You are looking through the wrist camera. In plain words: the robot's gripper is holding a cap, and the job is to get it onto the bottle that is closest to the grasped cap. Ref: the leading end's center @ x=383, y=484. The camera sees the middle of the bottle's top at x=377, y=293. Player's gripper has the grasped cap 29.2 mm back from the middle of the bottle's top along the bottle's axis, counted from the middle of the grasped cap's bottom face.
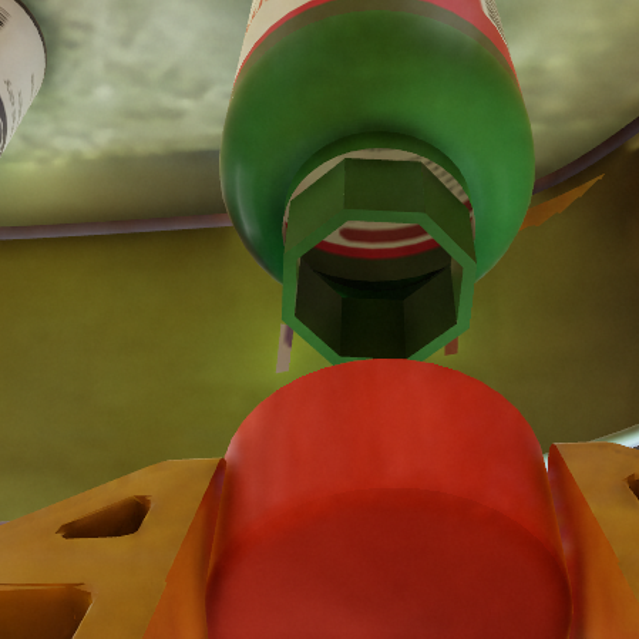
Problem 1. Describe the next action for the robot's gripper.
Shift the cap 1.5 mm farther from the camera. Then push it straight on.
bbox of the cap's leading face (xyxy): [222, 355, 545, 599]
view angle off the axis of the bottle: 36 degrees
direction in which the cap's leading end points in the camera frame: [-0.02, -0.43, 0.90]
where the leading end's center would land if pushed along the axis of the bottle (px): x=379, y=281
